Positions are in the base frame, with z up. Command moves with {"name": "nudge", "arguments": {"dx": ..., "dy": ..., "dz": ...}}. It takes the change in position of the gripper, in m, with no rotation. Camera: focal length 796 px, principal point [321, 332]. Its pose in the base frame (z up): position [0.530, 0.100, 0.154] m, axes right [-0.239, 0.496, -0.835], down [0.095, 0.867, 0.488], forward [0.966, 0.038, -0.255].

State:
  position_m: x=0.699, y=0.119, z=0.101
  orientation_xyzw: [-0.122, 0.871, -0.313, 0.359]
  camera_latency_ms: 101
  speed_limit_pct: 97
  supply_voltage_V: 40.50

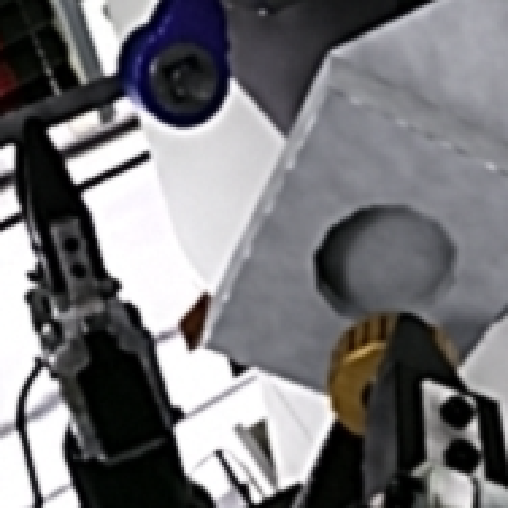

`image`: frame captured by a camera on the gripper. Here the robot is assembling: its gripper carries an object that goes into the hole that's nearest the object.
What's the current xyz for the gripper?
x=0.699, y=0.119, z=0.101
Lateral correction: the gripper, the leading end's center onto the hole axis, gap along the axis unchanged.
{"name": "nudge", "arguments": {"dx": -0.008, "dy": -0.011, "dz": -0.002}}
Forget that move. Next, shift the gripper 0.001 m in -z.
{"name": "nudge", "arguments": {"dx": 0.000, "dy": 0.000, "dz": -0.001}}
